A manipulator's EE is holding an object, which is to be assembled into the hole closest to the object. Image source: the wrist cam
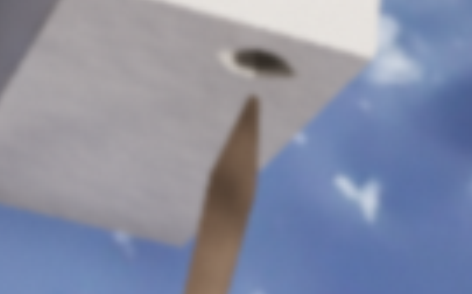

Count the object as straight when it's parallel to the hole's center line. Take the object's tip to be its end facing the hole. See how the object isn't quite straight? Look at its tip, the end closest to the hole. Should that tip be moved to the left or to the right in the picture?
Left
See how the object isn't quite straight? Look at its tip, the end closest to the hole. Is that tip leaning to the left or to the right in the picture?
Right
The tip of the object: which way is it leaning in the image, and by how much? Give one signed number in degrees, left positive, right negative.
-7.3°
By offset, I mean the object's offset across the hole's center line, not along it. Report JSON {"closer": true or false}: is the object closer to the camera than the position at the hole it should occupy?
{"closer": false}
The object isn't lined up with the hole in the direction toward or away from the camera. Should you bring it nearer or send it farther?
Nearer
